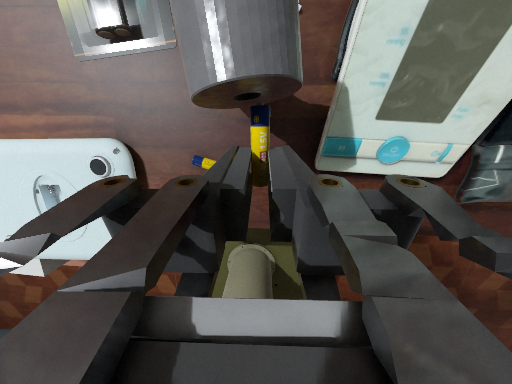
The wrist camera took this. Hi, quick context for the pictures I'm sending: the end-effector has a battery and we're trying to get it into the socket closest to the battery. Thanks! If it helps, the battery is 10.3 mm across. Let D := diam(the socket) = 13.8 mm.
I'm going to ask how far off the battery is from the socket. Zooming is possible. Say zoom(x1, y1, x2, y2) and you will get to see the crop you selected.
zoom(210, 80, 310, 180)
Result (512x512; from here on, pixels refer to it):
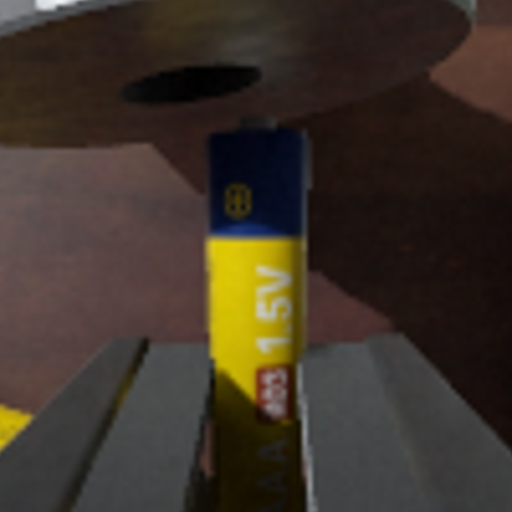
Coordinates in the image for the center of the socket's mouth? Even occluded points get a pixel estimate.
(190,85)
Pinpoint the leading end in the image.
(257,116)
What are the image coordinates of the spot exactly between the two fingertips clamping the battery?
(257,442)
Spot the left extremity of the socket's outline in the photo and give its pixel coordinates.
(119,97)
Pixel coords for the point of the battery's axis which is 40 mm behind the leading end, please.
(256,501)
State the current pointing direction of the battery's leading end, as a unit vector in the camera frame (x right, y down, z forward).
[-0.01, -0.93, -0.38]
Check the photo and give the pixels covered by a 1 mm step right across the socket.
10.5
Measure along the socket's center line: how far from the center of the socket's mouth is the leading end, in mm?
3 mm
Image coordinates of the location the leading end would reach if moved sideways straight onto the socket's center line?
(195,118)
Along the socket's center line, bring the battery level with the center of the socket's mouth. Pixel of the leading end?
(253,84)
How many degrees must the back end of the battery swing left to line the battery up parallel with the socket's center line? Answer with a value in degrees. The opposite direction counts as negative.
-7.4
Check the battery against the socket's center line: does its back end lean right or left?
left
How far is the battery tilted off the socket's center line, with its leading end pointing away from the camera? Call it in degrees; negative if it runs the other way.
-6.6
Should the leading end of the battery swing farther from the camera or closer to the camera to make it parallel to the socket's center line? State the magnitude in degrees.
farther, 6.6 degrees
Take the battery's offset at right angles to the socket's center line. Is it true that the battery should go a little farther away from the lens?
No
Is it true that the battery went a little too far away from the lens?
Yes
